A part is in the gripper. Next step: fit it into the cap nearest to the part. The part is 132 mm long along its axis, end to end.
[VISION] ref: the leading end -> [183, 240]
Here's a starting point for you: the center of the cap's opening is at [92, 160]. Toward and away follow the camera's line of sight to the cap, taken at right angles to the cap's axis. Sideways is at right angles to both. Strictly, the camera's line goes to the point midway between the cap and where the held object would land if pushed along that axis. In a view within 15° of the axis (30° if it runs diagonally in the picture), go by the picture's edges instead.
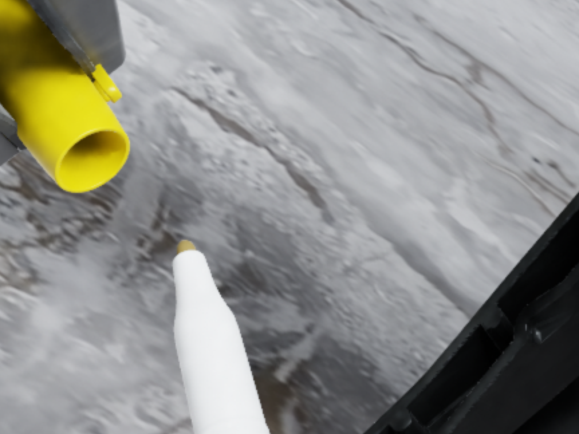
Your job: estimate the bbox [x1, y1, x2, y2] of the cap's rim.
[59, 131, 125, 189]

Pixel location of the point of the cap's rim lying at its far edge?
[106, 179]

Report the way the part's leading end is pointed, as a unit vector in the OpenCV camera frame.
[-0.15, -0.79, 0.59]

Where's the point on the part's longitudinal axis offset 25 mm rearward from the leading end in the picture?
[225, 408]

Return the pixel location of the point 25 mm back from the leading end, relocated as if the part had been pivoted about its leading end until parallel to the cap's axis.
[283, 375]

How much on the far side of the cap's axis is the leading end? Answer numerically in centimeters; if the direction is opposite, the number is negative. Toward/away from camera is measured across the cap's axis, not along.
+0.2

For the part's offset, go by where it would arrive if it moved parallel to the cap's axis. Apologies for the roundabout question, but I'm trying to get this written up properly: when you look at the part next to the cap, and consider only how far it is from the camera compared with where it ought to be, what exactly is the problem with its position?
It's too far from the camera

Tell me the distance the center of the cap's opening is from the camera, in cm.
42.8 cm

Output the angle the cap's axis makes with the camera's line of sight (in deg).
51.4 deg

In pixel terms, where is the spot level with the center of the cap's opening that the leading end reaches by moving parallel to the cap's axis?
[117, 152]

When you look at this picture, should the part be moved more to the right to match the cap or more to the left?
left

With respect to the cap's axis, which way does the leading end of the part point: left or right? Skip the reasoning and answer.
right

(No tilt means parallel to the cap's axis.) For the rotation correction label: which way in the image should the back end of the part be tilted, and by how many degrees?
Right, 18.8°
